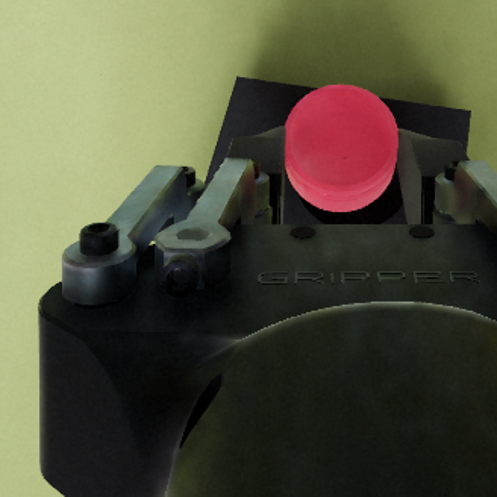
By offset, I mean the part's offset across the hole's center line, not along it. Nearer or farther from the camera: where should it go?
nearer
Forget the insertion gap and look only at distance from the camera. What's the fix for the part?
Move it toward the camera.
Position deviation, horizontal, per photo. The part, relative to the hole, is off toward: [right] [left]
Left
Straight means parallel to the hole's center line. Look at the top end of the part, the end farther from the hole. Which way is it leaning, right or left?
Right
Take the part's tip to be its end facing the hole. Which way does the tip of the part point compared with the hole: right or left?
Left
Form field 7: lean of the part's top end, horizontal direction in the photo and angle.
Right, 3.8°
